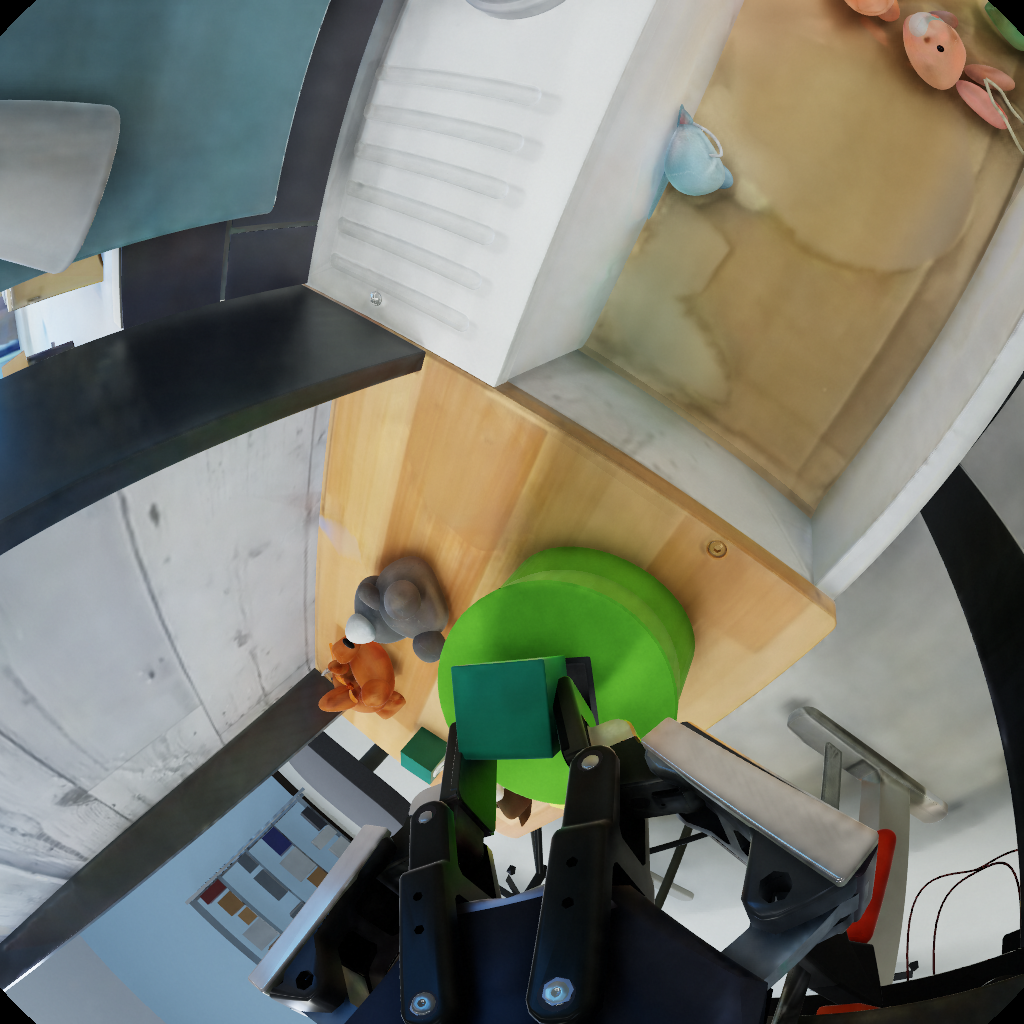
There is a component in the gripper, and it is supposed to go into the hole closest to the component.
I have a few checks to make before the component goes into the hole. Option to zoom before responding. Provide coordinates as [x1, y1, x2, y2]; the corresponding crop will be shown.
[420, 580, 630, 790]
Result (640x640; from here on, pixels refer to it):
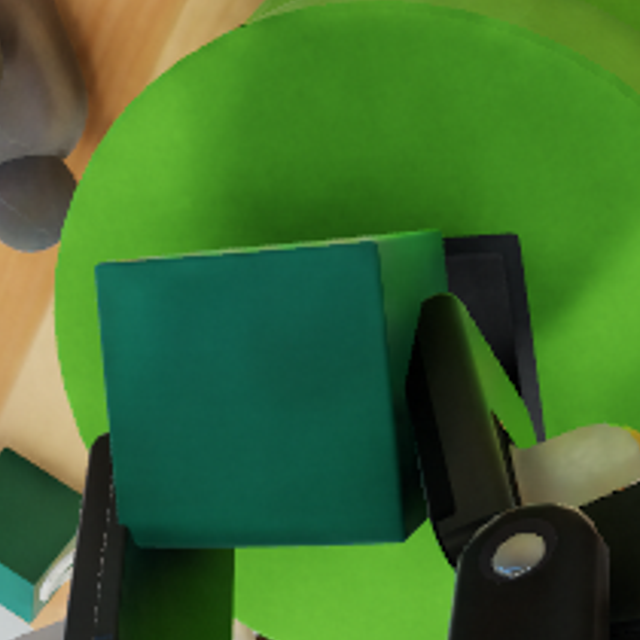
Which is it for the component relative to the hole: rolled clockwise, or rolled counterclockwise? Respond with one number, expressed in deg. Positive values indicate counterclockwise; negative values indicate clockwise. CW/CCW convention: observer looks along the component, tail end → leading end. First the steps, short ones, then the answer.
Across its leading end, its midline runs from [318, 240] to [342, 489]
Matched to the hole, that would run from [322, 240] to [338, 489]
So it's rolled about 2° counterclockwise
So: 2
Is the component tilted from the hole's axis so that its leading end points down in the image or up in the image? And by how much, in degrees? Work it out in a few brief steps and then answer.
Leading end at [330, 366]
20 mm back along its center line: [273, 390]
If it were straight, that would be at [265, 442]
The difference has a component of 49.4 px up in the image
At about 8.6 px/mm, that's 49.4 / 8.6 = 5.7 mm
Its tail end leans asin(5.7 / 20) = 17° that way, so its leading end points down in the image
So: down, 17 degrees
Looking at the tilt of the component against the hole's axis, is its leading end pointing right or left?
left
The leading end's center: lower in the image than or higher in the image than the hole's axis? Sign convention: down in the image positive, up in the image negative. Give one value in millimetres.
-3.9
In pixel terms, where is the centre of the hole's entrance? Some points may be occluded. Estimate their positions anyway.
[393, 378]
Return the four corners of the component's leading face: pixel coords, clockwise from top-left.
[199, 250], [442, 228], [468, 482], [222, 492]
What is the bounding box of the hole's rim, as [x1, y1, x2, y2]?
[253, 251, 533, 488]
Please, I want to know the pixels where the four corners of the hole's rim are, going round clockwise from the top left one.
[253, 264], [502, 251], [533, 488], [293, 488]
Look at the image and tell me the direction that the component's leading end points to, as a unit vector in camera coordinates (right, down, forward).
[0.32, 0.24, 0.92]
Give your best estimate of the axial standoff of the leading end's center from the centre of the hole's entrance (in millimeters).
7.1 mm
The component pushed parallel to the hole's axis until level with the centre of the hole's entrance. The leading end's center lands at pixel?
[350, 342]
